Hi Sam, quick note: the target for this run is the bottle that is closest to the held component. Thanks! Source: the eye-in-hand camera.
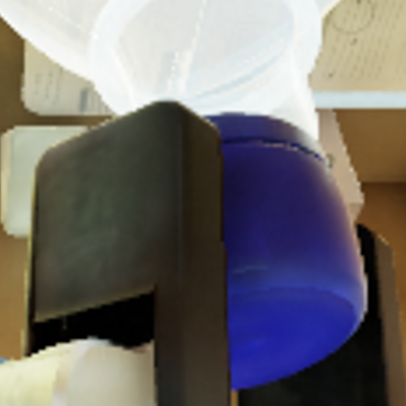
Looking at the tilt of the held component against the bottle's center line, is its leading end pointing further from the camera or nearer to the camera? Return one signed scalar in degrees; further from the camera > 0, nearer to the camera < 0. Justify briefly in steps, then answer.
Leading end at (207,187)
20 mm back along its center line: (243,328)
If it were straight, that would be at (239,320)
The difference has a component of 10.0 px further from the camera
At about 4.67 px/mm, that's 10.0 / 4.67 = 2.1 mm
Its back end leans asin(2.1 / 20) = 6° that way, so its leading end points nearer to the camera
Final answer: -6
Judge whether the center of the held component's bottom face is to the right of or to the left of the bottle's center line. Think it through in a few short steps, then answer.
Leading end at (207,187), bottle at (233,144)
Gap along the axis ≈ 5.3 mm
Pushed straight on, it lands at (200,156)
Its miss has a component of 34.9 px to the left
Scale that way ≈ 7.84 px/mm
Offset = 34.9 / 7.84 = 4.5 mm
Final answer: Left
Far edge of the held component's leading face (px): (224,246)
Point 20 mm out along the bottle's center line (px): (267,269)
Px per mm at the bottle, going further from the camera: 5.3
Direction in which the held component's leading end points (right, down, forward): [-0.21, -0.74, 0.64]
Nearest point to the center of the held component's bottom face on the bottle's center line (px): (241,174)
